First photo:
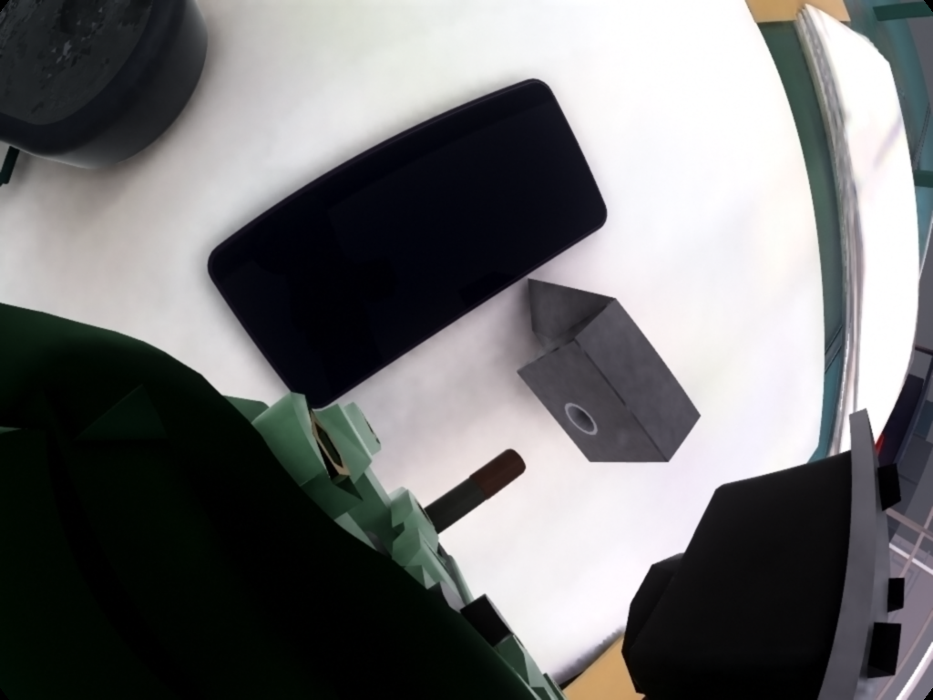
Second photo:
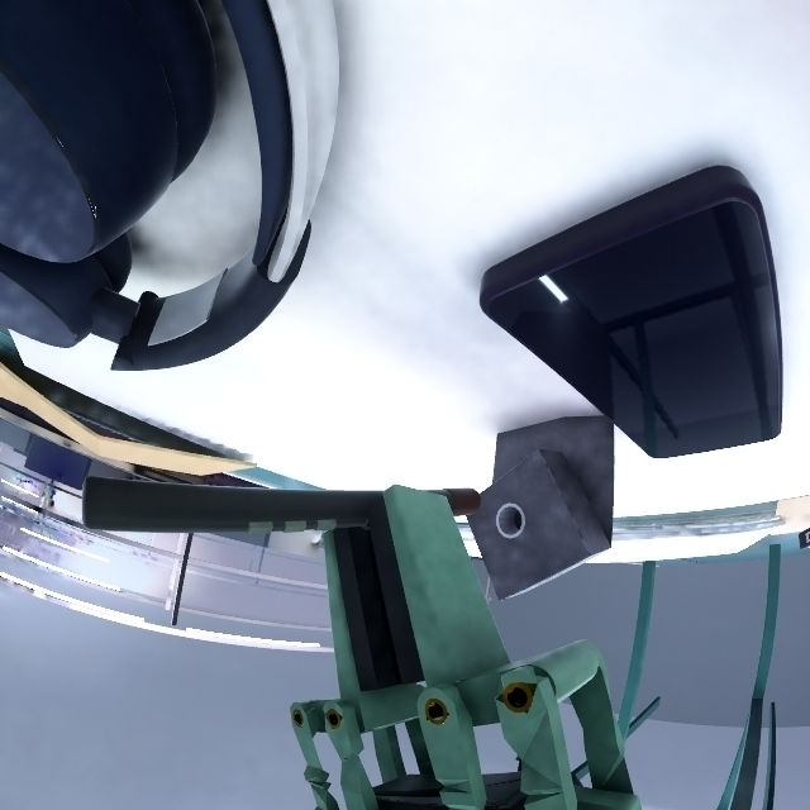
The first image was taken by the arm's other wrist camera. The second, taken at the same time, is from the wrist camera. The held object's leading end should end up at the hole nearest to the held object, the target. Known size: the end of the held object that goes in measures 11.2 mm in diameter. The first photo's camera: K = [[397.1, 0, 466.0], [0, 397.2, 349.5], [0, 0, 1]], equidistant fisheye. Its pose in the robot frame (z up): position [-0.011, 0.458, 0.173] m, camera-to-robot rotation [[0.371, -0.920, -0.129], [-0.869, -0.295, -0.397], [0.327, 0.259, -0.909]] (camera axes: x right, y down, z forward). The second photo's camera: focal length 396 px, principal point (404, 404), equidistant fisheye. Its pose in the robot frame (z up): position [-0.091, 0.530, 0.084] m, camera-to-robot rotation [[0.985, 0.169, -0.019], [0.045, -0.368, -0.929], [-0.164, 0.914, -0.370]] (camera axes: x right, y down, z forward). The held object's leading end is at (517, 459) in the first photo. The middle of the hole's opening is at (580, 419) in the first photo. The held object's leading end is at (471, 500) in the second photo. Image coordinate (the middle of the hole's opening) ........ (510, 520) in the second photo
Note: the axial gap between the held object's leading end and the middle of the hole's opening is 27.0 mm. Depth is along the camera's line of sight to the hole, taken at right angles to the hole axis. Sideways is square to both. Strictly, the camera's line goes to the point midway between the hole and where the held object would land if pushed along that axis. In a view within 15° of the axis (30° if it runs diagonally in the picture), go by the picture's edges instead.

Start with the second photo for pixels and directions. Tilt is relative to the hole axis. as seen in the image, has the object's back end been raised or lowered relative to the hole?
it's been lowered.
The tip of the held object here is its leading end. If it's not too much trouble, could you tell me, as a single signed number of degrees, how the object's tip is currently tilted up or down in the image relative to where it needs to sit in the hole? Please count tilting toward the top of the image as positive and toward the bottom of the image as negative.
+2.5°
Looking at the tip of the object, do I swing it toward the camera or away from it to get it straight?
Toward
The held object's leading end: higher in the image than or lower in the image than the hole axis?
higher
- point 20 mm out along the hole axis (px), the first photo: (546, 454)
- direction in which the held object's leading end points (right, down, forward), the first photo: [0.79, -0.45, 0.42]
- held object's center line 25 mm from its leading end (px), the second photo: (435, 503)
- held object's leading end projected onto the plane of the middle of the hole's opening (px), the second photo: (509, 500)
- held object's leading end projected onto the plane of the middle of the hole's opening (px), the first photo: (564, 413)
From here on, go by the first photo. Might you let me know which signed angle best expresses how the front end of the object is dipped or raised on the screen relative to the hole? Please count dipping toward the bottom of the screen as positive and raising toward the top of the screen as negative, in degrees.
+5.7°
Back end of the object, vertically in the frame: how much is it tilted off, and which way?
5.7°, up
